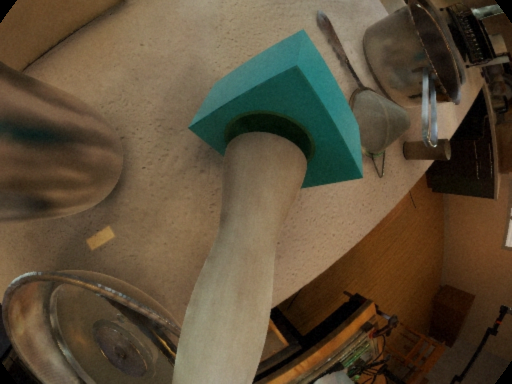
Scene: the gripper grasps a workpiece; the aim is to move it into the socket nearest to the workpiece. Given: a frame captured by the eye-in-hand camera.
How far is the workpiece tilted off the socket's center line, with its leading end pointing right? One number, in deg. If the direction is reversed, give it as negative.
0
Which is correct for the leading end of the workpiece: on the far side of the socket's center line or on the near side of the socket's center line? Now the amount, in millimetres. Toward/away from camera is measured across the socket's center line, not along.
5 mm to the far side
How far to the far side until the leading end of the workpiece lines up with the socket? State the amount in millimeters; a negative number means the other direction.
-5
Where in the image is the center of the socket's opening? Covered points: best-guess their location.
(268, 145)
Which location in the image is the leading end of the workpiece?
(266, 156)
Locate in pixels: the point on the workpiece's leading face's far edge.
(262, 175)
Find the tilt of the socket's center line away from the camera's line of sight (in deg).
51
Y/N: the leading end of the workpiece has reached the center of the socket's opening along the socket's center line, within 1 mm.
No
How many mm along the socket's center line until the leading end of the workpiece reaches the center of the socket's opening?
4 mm
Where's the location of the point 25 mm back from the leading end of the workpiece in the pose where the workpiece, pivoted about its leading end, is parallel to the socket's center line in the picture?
(256, 196)
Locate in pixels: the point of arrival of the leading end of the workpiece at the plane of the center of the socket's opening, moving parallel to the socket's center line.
(268, 151)
